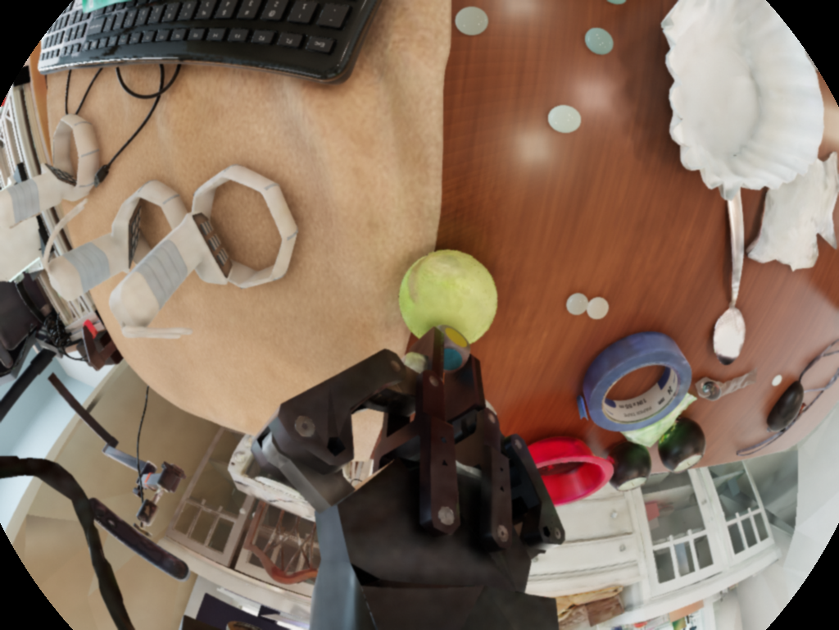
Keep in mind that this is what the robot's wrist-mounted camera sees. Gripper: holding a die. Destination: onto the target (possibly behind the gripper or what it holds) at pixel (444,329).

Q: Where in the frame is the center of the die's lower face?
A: [444, 339]

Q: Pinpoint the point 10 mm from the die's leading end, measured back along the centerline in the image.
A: [445, 349]

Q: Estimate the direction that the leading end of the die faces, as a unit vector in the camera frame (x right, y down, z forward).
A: [0.02, -0.50, 0.87]

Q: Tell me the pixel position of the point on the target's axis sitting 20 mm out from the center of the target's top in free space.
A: [442, 352]

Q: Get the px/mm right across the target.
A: 1.7

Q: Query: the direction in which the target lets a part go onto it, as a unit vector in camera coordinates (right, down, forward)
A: [0.12, -0.57, 0.81]

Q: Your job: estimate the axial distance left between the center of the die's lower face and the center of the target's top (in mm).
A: 3

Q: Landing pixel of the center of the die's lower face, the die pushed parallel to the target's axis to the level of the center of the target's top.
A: [445, 336]

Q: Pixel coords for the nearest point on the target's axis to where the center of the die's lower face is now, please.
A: [444, 333]

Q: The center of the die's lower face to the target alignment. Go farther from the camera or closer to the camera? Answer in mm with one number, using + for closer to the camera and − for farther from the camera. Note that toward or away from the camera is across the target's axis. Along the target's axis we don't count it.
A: 5

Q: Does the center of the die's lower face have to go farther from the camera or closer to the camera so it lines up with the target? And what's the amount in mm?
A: 5 mm closer

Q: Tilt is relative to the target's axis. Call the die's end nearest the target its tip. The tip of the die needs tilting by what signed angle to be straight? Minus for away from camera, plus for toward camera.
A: +6°

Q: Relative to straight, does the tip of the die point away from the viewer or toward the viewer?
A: away

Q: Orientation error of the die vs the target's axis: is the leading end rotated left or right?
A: Left

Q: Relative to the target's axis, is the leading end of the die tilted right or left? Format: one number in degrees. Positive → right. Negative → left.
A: -5
